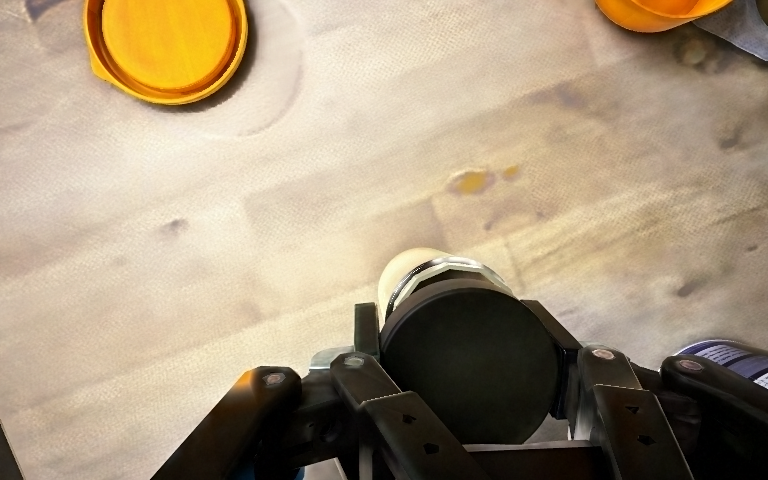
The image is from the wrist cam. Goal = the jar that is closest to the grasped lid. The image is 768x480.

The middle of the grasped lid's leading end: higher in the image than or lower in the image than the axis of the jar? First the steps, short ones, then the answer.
Leading end at [459, 361], jar at [458, 330]
Gap along the axis ≈ 18.3 mm
Pushed straight on, it lands at [448, 345]
Its miss has a component of 14.7 px down in the image
Scale that way ≈ 2.99 px/mm
Offset = 14.7 / 2.99 = 4.9 mm
=> lower
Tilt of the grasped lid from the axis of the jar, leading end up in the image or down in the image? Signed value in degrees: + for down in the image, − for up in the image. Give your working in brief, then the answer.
Leading end at [459, 361]
10 mm back along its center line: [466, 375]
If it were straight, that would be at [466, 372]
The difference has a component of 3.2 px down in the image
At about 3.61 px/mm, that's 3.2 / 3.61 = 0.9 mm
Its back end leans asin(0.9 / 10) = 5° that way, so its leading end points up in the image
=> -5
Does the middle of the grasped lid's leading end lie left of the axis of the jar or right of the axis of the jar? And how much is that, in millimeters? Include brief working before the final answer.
Leading end at [459, 361], jar at [458, 330]
Gap along the axis ≈ 18.3 mm
Pushed straight on, it lands at [448, 345]
Its miss has a component of 9.3 px left
Scale that way ≈ 3.0 px/mm
Offset = 9.3 / 3.0 = 3.1 mm
=> left, 3.1 mm
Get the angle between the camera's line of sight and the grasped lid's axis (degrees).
24°
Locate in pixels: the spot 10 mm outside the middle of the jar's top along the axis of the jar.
[464, 338]
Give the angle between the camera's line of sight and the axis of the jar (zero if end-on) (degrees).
17°
